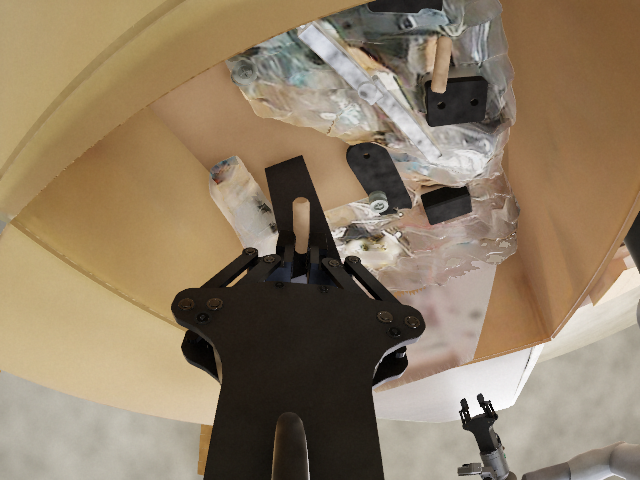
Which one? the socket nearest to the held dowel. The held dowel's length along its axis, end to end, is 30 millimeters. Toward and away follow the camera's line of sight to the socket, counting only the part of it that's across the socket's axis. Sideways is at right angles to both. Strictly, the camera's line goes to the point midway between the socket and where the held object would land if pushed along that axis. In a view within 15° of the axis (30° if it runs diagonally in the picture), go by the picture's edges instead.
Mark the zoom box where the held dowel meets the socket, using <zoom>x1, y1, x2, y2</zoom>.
<zoom>250, 200, 350, 300</zoom>
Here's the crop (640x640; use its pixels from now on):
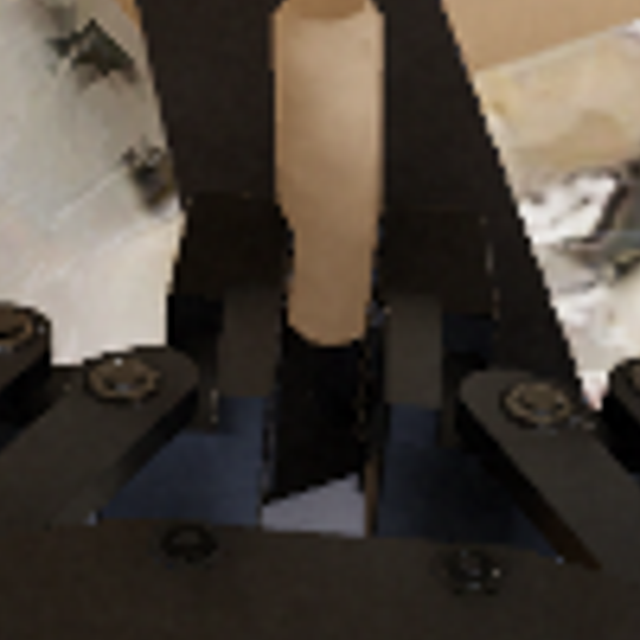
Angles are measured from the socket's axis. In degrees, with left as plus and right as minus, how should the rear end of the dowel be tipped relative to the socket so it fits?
+19°
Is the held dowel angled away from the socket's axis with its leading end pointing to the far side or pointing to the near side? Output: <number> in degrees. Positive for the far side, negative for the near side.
-10
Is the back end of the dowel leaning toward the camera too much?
No
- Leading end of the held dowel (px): [331, 321]
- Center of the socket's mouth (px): [360, 385]
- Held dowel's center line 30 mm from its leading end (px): [326, 1]
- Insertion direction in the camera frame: [0.23, 0.58, 0.78]
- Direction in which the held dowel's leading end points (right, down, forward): [-0.02, 0.80, 0.60]
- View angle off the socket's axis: 36°
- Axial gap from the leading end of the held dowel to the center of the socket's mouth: 9 mm
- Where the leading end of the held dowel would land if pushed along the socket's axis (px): [360, 380]
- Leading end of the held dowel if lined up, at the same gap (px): [331, 326]
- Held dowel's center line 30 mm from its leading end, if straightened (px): [217, 84]
